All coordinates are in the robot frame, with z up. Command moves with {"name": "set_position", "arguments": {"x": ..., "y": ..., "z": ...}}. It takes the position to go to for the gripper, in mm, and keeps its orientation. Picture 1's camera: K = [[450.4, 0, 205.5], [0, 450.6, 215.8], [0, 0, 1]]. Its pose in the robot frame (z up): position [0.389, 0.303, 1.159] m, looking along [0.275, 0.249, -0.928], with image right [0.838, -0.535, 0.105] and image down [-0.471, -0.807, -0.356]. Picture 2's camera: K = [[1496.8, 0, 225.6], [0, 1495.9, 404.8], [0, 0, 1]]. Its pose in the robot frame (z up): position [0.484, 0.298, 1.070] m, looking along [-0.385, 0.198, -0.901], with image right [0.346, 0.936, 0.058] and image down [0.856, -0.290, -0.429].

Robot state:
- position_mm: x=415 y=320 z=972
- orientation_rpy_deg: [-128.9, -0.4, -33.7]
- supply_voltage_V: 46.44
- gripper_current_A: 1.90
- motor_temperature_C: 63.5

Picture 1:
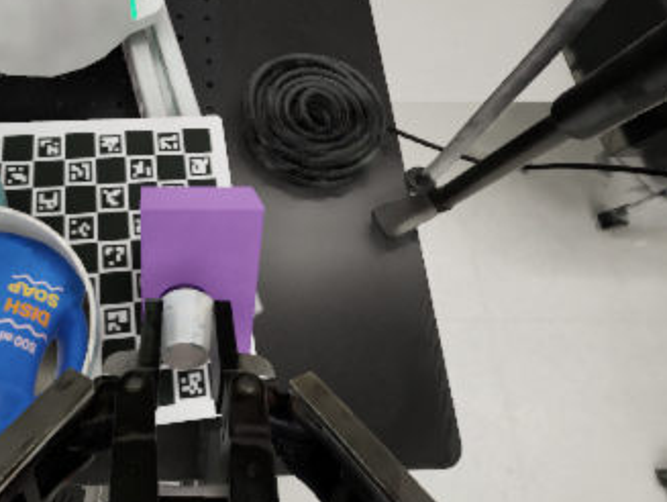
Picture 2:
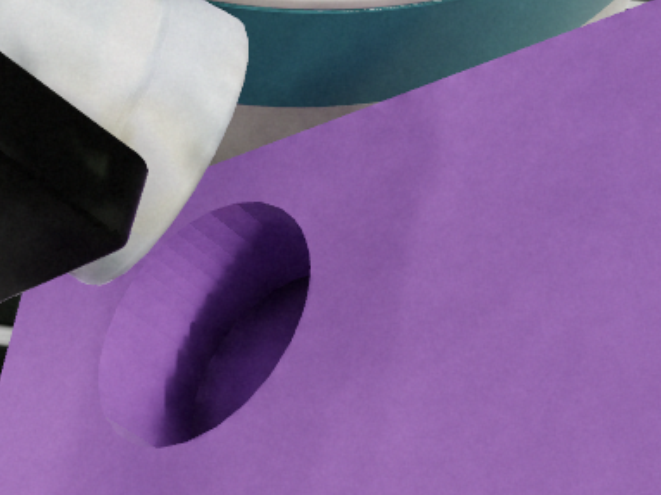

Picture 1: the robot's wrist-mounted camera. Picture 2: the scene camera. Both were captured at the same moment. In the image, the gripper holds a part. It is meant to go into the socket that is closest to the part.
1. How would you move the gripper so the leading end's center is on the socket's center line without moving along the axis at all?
{"name": "set_position", "arguments": {"x": 410, "y": 310, "z": 961}}
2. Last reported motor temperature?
63.5 C
